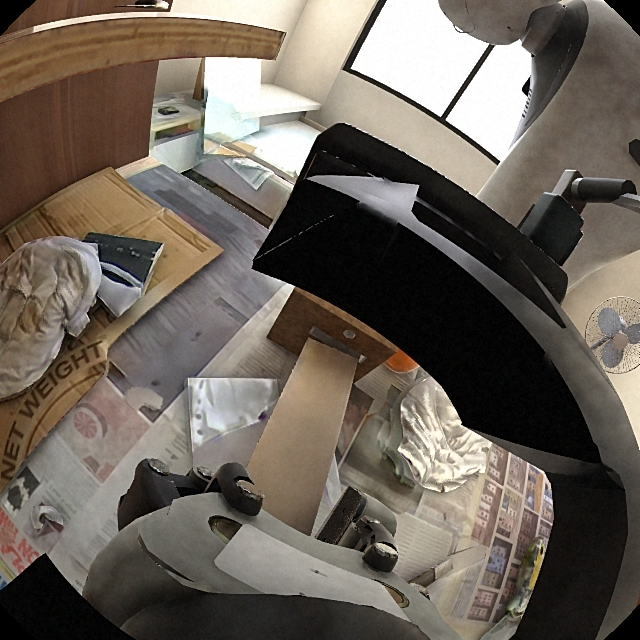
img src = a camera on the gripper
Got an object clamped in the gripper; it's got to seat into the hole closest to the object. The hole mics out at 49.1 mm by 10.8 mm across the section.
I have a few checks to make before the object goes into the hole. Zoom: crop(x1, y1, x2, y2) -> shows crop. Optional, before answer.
crop(140, 330, 430, 620)
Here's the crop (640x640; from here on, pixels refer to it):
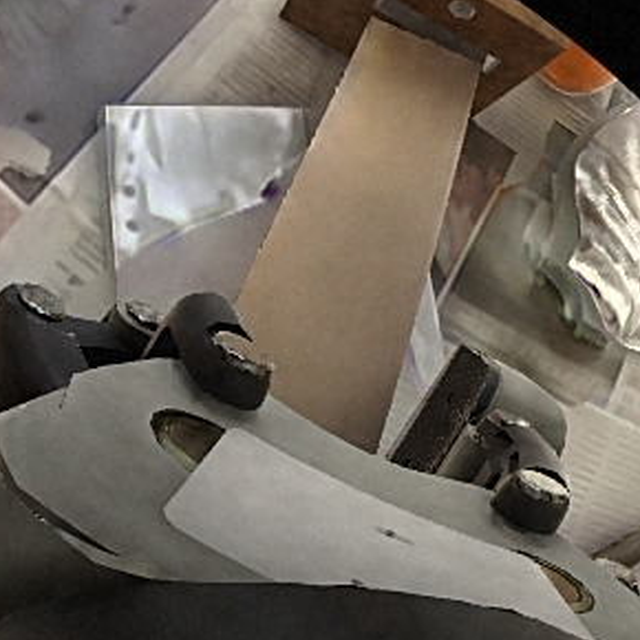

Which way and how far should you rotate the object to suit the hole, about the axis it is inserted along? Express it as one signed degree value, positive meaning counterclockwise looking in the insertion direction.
-9°

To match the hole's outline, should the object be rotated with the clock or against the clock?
with

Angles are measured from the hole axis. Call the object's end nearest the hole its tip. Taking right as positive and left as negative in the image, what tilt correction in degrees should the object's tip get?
2°

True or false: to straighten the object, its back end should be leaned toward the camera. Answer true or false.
false

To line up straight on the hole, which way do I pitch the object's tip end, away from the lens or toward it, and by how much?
Toward the lens, 13°

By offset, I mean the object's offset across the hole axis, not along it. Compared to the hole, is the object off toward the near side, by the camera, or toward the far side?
Toward the near side, 2.7 mm.

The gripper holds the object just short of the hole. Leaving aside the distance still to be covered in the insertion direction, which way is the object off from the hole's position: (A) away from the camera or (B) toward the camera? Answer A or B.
B
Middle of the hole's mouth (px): (436, 34)
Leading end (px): (424, 45)
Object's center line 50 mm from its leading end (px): (390, 142)
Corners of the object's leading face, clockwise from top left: (373, 13), (482, 64), (474, 75), (367, 25)
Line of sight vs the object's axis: 41°
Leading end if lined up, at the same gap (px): (429, 51)
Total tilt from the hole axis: 13°
